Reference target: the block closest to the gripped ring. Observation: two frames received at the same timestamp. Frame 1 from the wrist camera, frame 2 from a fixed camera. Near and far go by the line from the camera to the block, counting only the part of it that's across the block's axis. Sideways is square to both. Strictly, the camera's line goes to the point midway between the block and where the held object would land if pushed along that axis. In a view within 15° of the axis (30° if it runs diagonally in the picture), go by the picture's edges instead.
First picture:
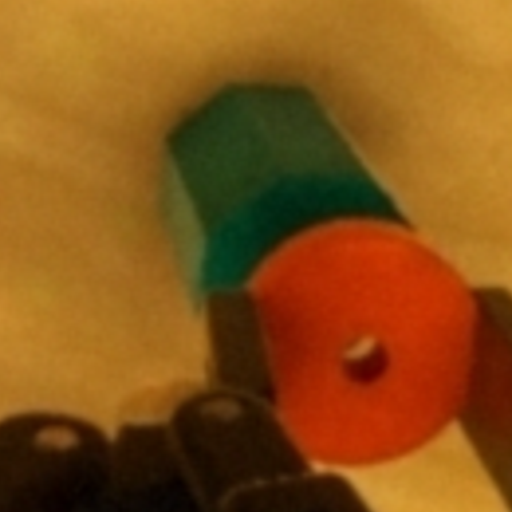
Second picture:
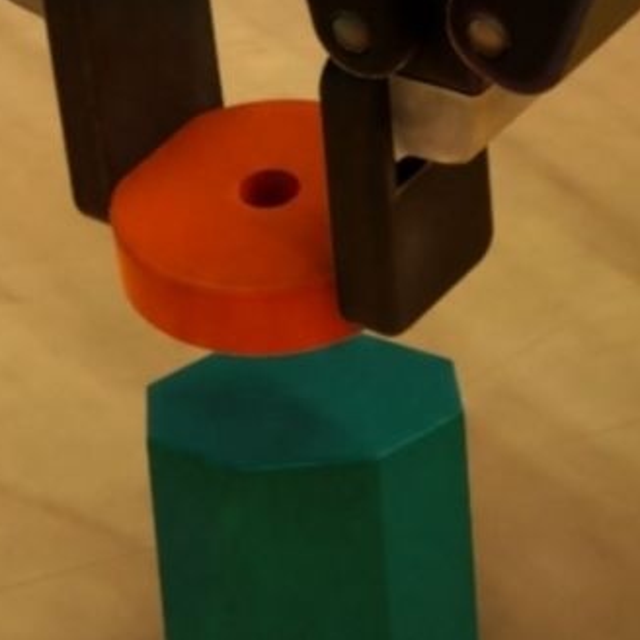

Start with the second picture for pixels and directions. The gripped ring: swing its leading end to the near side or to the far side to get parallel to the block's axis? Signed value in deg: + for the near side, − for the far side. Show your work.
If it were straight, the gripped ring would be seen about 68° from end-on
It's seen about 52° from end-on
Its tail end leans 68 - 52 = 16° to the near side, so its leading end points to the far side
Final answer: 16
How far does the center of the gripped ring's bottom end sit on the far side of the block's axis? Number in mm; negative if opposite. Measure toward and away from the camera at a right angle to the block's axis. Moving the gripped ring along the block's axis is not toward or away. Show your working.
The second picture: leading end at (276, 258), block at (303, 396)
The first picture: leading end at (351, 333), block at (308, 276)
Let g be the gap along the axis, d the offset away from the second picture's camera, and s the offset to the right in the second picture
s ≈ -1.8 mm
In the second picture it looks 16.4 mm out along the axis: 0.91 g + 0.41 d = 16.4
In the first picture it looks 10.9 mm out along the axis: 0.6 g + 0.78 d + 0.16 s = 10.9
Solving: g = 17.7 mm, d = 0.7 mm
Final answer: 0.7
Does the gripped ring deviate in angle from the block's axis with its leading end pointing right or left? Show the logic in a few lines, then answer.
Leading end at (276, 258)
10 mm back along its center line: (267, 190)
If it were straight, that would be at (270, 178)
The difference has a component of 3.5 px left
At about 8.65 px/mm, that's 3.5 / 8.65 = 0.4 mm
Its tail end leans asin(0.4 / 10) = 2° that way, so its leading end points right
Final answer: Right
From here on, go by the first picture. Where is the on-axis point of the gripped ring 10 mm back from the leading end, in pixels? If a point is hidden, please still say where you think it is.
(364, 359)
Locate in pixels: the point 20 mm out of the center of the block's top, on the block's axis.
(345, 346)
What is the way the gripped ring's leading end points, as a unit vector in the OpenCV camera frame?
[-0.03, -0.33, 0.94]
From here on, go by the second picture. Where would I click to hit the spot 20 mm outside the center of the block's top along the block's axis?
(290, 240)
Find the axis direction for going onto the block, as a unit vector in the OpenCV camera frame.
[0.09, 0.92, 0.38]
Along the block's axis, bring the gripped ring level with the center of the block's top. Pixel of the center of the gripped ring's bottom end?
(287, 395)
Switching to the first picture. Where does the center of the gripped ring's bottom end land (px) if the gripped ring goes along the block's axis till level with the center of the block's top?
(319, 272)
